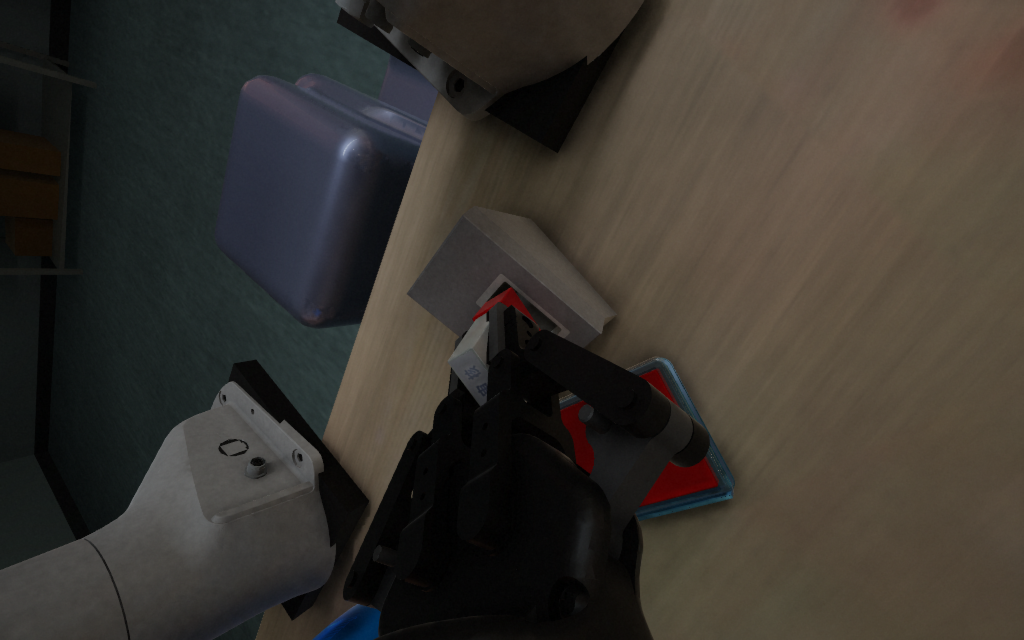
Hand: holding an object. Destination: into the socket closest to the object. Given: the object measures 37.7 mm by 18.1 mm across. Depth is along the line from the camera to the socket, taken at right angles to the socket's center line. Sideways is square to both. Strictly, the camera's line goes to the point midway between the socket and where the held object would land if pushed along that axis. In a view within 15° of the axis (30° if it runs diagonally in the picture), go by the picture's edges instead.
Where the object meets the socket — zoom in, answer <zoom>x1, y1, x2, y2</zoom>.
<zoom>440, 260, 630, 450</zoom>
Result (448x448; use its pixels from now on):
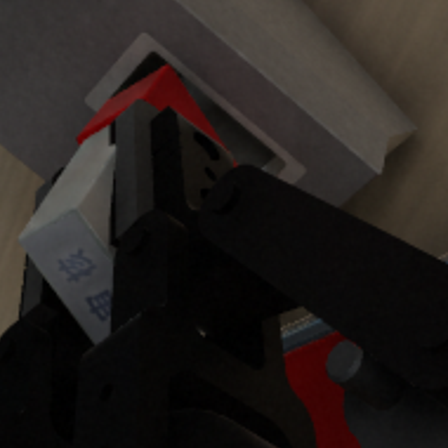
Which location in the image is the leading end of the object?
x=183, y=151
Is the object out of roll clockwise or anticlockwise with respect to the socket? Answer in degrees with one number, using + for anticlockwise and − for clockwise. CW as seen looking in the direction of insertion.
-16
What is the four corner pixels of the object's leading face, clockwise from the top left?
x=104, y=102, x=169, y=62, x=263, y=201, x=197, y=235
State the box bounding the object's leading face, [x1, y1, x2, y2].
[104, 62, 263, 235]
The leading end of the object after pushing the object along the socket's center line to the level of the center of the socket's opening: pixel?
x=189, y=140
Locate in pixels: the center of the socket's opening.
x=193, y=135
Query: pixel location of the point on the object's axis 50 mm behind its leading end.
x=126, y=259
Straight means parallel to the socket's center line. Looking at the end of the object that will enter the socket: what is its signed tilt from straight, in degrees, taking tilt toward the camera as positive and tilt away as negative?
-8°
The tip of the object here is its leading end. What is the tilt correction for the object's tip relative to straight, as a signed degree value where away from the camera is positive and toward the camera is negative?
-8°
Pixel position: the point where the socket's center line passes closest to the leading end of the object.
x=188, y=145
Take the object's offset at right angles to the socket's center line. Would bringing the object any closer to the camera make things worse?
No
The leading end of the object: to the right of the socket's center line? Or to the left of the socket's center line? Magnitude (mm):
0 mm
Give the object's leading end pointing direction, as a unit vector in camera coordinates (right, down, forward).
[0.22, -0.37, 0.90]
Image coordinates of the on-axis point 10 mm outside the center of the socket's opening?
x=182, y=156
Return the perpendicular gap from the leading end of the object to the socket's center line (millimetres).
2 mm
